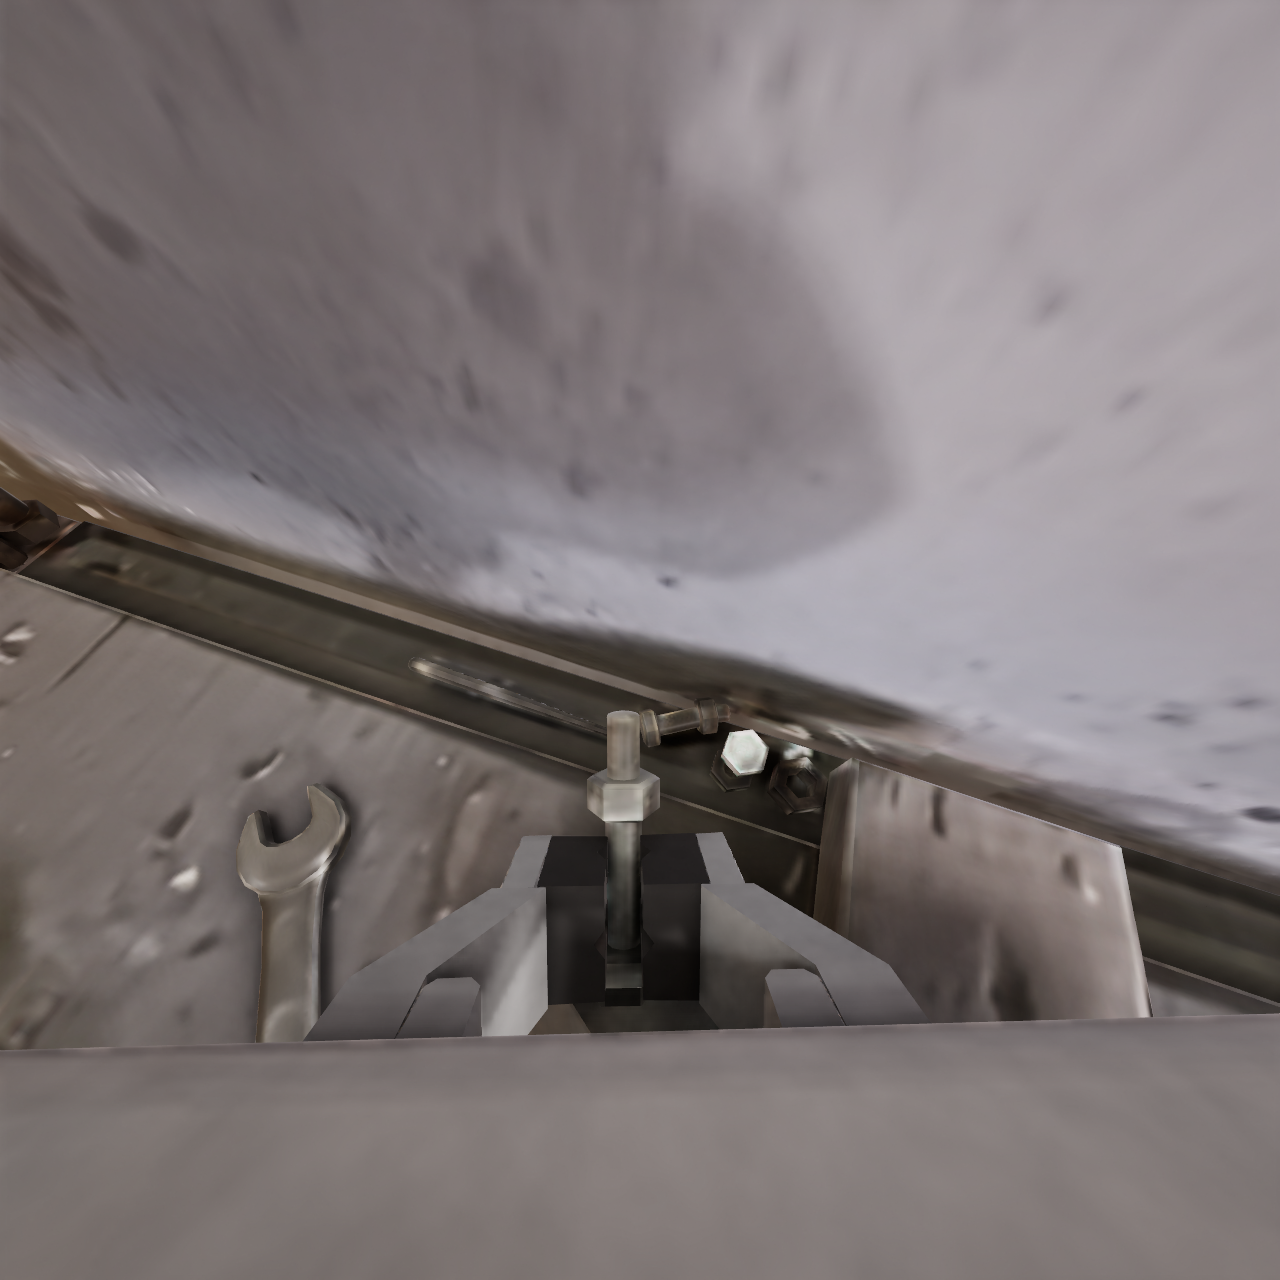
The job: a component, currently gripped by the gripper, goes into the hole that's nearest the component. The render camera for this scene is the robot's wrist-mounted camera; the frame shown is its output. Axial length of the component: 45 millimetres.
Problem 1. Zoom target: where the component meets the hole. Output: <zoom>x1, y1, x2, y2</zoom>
<zoom>390, 650, 830, 1090</zoom>
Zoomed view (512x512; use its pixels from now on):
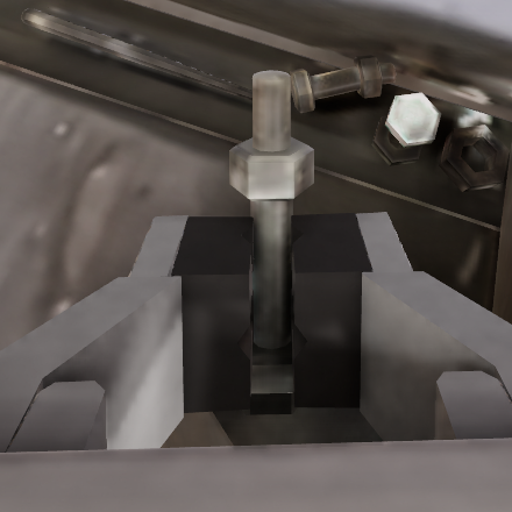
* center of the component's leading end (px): [272, 369]
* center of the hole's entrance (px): [269, 386]
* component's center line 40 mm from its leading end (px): [271, 103]
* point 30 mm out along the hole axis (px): [269, 183]
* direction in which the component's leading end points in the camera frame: [0.00, 1.00, 0.03]
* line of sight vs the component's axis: 54°
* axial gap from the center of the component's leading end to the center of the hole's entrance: 0.0026 m
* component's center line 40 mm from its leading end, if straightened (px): [271, 100]
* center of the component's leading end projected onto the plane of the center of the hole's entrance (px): [272, 387]
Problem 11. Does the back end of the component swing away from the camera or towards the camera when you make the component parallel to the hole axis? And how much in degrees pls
away, 4°
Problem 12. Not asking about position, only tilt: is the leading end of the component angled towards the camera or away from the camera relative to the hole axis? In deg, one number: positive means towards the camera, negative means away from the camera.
-4
